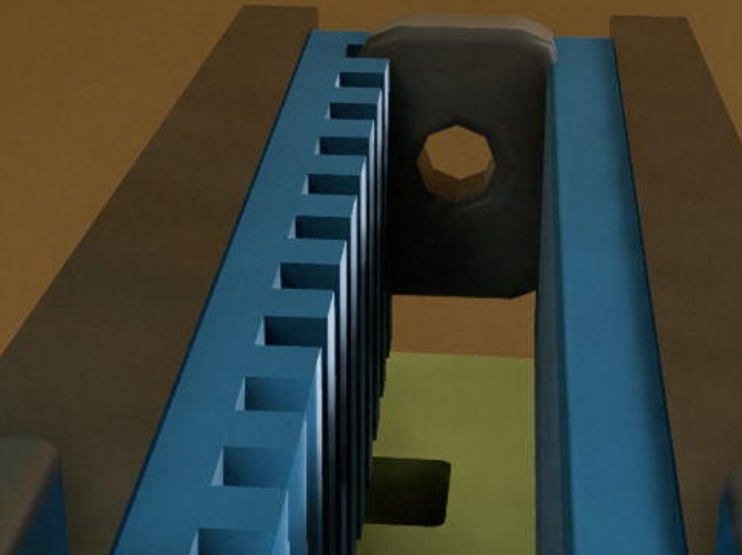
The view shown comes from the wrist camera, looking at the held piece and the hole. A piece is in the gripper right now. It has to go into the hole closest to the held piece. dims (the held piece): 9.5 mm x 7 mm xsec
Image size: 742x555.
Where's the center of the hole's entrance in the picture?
x=342, y=487

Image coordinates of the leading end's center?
x=454, y=282

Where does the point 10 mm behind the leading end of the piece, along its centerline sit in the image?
x=460, y=74

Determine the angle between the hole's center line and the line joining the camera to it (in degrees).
66°

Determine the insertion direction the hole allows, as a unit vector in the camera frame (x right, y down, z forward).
[-0.03, 0.96, 0.26]

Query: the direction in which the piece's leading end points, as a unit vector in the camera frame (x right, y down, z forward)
[-0.02, 0.98, 0.20]

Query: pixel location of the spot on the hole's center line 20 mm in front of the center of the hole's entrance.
x=348, y=88

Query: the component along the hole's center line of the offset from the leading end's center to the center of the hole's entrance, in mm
10.7 mm

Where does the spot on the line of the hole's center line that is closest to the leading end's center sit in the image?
x=345, y=280

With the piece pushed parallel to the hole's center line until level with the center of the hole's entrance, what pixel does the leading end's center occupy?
x=447, y=488

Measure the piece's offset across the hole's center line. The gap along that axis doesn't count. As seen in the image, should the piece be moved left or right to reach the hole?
Left

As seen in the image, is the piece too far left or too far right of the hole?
Too far right

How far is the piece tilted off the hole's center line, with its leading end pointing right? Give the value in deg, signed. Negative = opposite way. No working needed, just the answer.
0

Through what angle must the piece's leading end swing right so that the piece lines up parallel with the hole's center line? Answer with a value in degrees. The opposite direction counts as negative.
0

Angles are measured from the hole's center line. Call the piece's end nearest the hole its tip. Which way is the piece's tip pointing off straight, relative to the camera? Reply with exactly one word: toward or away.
toward

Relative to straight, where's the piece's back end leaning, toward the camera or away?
It's leaning away from the camera.

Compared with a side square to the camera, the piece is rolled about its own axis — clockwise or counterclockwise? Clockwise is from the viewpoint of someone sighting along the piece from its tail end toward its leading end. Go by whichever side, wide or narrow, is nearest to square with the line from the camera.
clockwise
